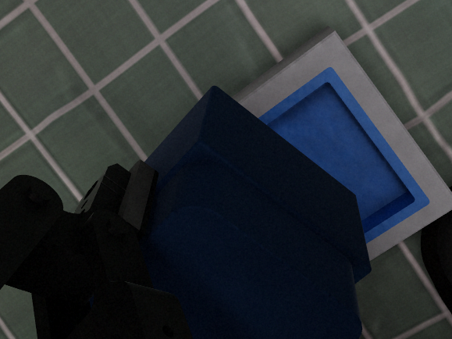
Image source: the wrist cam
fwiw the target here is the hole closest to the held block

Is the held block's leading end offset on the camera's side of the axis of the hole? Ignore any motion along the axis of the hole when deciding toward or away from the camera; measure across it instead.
Yes

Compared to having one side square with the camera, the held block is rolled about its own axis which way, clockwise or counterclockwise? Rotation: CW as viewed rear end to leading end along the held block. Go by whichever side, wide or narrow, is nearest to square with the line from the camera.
Clockwise

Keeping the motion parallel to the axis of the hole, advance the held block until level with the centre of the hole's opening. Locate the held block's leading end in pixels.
[232, 161]

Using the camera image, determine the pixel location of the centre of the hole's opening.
[309, 185]

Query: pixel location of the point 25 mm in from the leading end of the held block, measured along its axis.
[221, 245]

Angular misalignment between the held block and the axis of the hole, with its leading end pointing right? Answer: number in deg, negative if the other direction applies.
3.0

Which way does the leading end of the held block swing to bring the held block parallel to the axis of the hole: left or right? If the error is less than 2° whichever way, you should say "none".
Left

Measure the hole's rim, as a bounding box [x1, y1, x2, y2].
[203, 80, 416, 279]

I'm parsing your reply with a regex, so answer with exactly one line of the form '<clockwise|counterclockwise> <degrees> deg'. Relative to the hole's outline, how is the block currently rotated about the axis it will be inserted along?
counterclockwise 12.3 deg

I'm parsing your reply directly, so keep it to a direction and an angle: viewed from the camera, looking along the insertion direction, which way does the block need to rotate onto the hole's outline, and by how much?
clockwise 12.3°

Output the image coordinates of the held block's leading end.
[227, 200]

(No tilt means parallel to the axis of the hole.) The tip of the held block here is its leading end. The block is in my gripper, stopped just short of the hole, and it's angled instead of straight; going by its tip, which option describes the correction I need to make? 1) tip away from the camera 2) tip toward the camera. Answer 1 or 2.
1

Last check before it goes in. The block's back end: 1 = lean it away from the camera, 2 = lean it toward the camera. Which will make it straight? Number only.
2

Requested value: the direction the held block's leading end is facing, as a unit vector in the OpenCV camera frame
[0.11, -0.46, 0.88]

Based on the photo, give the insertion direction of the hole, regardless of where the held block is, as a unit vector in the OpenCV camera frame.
[0.08, -0.26, 0.96]

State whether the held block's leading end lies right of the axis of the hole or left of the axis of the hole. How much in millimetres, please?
31.6 mm left

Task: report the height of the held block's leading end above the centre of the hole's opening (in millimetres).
43.9
